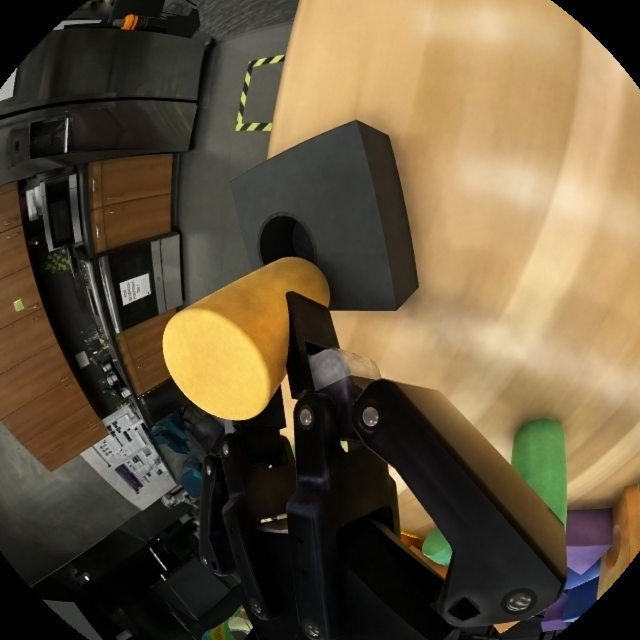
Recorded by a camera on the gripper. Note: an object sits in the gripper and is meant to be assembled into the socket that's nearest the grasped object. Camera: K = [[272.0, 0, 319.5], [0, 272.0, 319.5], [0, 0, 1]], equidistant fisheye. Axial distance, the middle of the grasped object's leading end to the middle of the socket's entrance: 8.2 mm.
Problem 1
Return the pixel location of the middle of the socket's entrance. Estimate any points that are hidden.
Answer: (284, 251)
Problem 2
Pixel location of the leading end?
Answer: (294, 292)
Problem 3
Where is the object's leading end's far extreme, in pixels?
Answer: (264, 304)
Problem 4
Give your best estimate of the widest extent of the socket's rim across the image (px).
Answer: 71
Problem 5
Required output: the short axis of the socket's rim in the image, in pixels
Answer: 52
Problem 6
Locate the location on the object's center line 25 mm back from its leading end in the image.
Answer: (275, 310)
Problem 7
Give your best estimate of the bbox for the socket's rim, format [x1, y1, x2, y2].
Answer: [260, 215, 313, 285]
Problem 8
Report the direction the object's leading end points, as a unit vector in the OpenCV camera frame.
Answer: [0.24, -0.38, 0.89]
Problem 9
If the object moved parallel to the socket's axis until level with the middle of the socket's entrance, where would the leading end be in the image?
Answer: (304, 288)
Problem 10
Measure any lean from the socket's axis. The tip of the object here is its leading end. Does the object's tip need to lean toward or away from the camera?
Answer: It needs to lean toward the camera.
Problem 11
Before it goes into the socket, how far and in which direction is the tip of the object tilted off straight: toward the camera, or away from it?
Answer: 21° away from the camera
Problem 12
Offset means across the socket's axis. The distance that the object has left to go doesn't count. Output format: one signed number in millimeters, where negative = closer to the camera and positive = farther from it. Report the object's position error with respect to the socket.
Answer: -3.5
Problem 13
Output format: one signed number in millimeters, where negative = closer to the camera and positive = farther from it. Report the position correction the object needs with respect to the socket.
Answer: 3.5
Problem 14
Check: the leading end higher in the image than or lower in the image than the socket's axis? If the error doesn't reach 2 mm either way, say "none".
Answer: lower
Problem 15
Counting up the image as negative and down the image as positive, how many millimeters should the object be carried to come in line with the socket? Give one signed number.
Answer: -22.2 mm
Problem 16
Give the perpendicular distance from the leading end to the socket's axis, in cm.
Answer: 2.24
